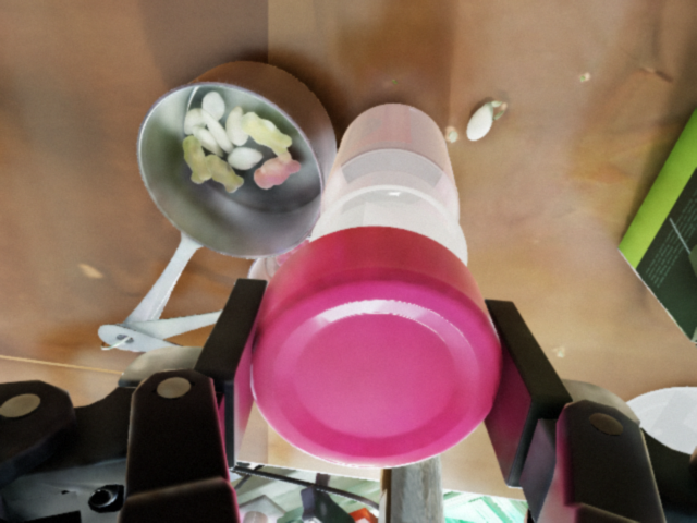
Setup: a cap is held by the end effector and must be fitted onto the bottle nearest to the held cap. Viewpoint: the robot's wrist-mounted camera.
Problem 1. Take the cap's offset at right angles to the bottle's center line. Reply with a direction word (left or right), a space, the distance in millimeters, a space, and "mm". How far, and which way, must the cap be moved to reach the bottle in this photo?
right 2.7 mm
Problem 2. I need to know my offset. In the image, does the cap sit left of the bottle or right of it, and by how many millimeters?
Left of it, 2.7 mm
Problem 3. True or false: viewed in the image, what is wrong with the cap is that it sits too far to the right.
False
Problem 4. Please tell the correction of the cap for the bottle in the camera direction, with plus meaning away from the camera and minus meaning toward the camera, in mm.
+8.0 mm
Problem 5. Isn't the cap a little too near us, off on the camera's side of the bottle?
Yes
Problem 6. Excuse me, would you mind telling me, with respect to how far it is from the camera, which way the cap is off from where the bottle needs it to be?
Too near the camera
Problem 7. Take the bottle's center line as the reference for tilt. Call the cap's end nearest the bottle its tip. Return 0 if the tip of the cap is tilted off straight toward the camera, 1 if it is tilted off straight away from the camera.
1
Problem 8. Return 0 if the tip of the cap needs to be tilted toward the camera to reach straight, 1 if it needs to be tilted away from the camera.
0
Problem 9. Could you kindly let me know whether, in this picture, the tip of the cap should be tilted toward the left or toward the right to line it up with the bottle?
The tip should be tilted toward the right.
